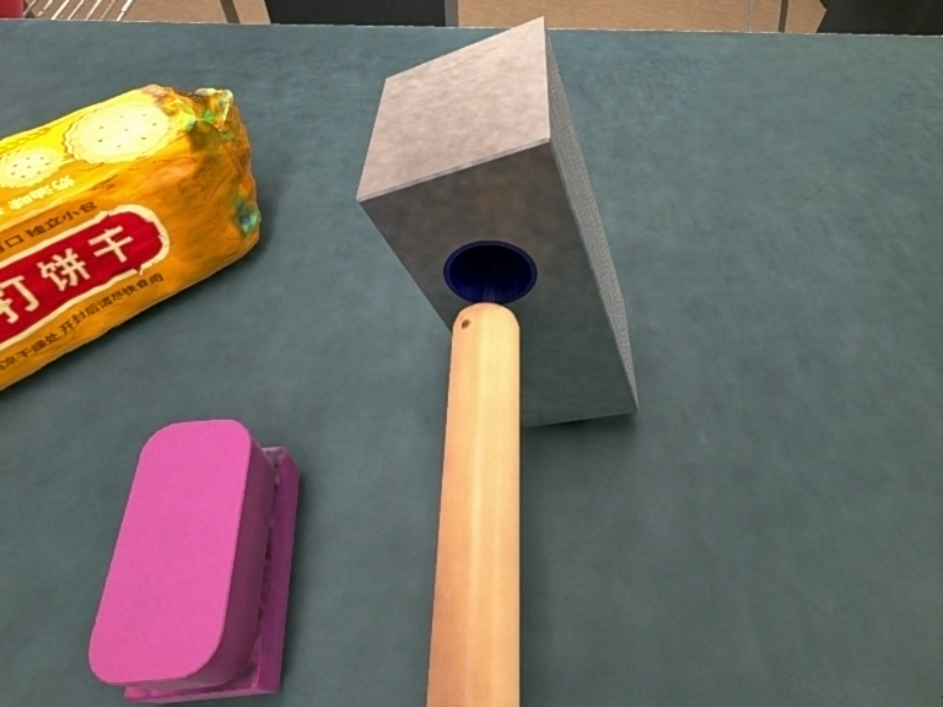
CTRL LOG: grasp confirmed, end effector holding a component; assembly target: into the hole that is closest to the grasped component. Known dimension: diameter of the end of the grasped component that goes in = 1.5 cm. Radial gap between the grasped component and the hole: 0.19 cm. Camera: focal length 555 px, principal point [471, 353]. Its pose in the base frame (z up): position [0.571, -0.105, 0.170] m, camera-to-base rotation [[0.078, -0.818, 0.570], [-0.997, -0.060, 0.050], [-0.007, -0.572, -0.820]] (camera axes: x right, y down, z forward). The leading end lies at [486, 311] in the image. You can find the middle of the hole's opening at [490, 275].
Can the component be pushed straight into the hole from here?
No. Swing the component's rear end 5° toward the camera, pivoting on its leading end. Shift the component 5.3 mm toward the camera. Then push it straight in.

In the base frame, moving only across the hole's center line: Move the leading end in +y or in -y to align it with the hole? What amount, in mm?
-y, 0.4 mm

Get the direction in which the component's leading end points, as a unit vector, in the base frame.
[0.99, 0.03, 0.09]

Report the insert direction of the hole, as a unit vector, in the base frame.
[1.00, 0.03, 0.00]
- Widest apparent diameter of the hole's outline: 82 px
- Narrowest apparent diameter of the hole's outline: 56 px
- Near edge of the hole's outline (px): [491, 244]
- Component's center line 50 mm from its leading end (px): [478, 534]
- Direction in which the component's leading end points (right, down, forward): [0.04, -0.87, 0.49]
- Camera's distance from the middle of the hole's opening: 12.9 cm
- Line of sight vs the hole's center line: 47°
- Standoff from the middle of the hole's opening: 6.4 mm
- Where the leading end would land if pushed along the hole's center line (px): [487, 290]
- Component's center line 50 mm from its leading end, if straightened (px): [477, 527]
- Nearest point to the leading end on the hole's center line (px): [489, 296]
